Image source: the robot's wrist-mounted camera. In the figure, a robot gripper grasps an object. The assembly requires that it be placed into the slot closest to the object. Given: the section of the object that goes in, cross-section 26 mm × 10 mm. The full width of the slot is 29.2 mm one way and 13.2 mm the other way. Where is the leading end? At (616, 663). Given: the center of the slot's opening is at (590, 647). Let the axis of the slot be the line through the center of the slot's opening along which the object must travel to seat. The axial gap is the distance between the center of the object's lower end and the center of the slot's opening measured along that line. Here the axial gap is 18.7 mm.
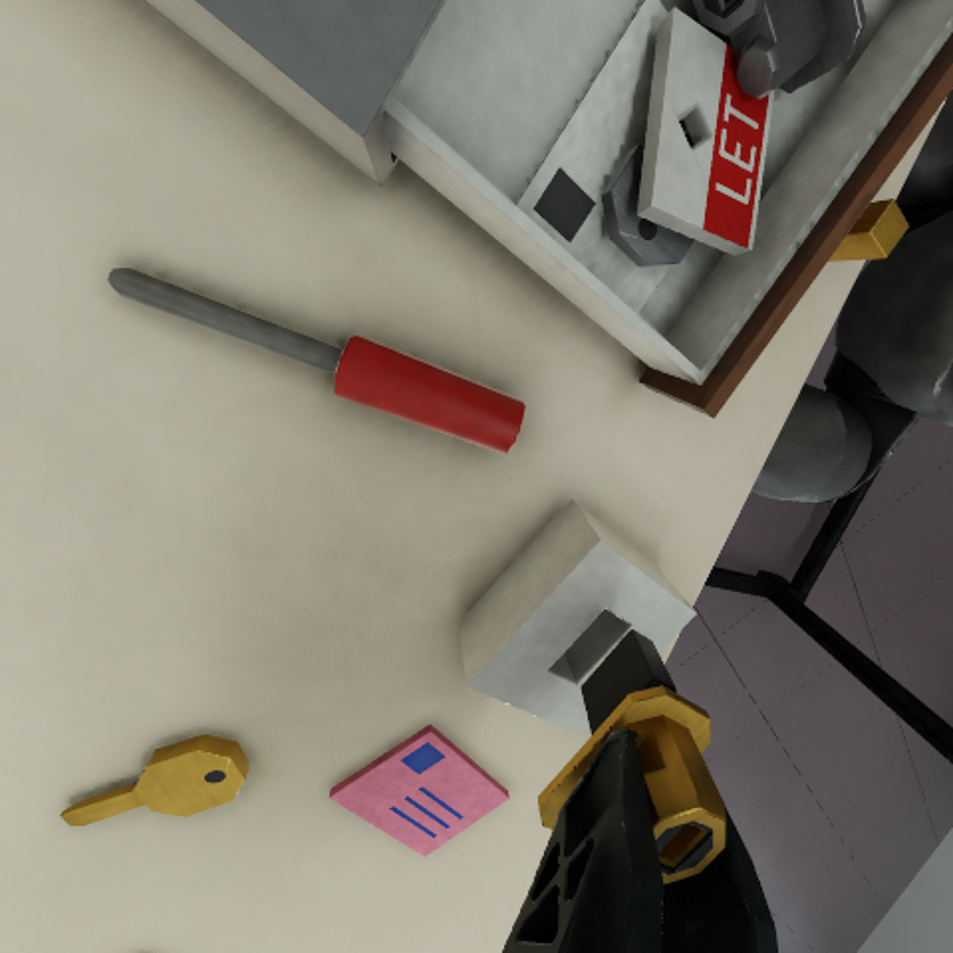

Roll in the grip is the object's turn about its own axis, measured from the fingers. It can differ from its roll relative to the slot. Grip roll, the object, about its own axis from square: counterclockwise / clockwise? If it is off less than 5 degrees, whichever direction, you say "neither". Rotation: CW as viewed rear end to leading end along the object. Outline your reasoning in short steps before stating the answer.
Across its leading end, its midline runs from (590, 693) to (642, 633)
Square in the fingers, that would run from (589, 692) to (643, 633)
So it's rolled about 1° counterclockwise
Answer: neither
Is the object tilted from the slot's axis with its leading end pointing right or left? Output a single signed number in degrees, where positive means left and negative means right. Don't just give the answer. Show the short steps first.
Leading end at (616, 663)
50 mm back along its center line: (669, 815)
If it were straight, that would be at (696, 818)
The difference has a component of 23.0 px left
At about 4.62 px/mm, that's 23.0 / 4.62 = 5.0 mm
Its rear end leans asin(5.0 / 50) = 6° that way, so its leading end points right
Answer: -6
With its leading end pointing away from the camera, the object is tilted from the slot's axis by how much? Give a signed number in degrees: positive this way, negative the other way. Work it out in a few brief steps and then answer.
Leading end at (616, 663)
50 mm back along its center line: (669, 815)
If it were straight, that would be at (696, 818)
The difference has a component of 14.0 px toward the camera
At about 2.41 px/mm, that's 14.0 / 2.41 = 5.8 mm
Its rear end leans asin(5.8 / 50) = 7° that way, so its leading end points away from the camera
Answer: 7
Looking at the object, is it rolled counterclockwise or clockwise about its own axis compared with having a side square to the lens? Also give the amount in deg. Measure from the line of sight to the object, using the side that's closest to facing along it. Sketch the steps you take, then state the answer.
Across its leading end, its midline runs from (590, 693) to (642, 633)
Square to the camera, that would run from (577, 678) to (654, 648)
So it's rolled about 34° counterclockwise
Answer: counterclockwise, 34 degrees
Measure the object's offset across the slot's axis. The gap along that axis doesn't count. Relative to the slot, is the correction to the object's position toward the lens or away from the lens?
Away from the lens
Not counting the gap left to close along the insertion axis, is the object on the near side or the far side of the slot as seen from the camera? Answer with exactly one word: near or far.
near
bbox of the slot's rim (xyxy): [548, 608, 631, 684]
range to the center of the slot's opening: 17.6 cm
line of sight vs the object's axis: 41 degrees
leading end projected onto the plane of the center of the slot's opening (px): (596, 626)
